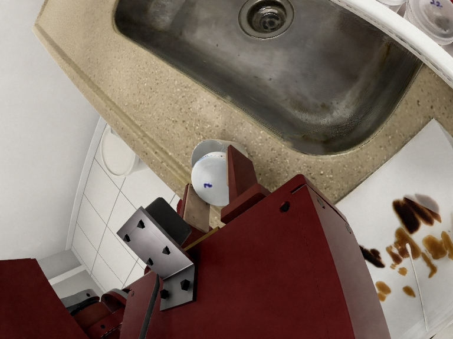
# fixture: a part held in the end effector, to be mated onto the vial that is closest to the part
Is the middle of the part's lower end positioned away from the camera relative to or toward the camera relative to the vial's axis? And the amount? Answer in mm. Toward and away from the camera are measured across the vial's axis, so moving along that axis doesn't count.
toward, 10.0 mm

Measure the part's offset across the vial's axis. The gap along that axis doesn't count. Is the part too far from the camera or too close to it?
Too close to the camera, by 10.0 mm.

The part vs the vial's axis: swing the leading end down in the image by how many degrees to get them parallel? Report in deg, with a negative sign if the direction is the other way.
14

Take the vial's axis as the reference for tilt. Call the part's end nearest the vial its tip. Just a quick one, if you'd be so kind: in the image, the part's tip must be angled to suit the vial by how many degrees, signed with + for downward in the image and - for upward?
+14°

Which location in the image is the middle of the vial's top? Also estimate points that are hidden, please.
(209, 162)

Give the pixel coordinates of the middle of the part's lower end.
(220, 177)

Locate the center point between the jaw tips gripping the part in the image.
(217, 174)

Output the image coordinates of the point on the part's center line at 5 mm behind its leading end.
(218, 179)

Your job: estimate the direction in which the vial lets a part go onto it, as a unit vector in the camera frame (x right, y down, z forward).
[0.41, -0.11, 0.91]

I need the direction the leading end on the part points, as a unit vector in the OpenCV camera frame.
[0.30, -0.33, 0.89]

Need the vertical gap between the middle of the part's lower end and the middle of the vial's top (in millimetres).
7.5 mm

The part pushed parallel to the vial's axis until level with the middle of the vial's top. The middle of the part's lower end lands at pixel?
(224, 176)

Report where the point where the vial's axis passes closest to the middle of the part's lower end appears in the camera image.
(205, 162)

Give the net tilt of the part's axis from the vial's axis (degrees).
14°
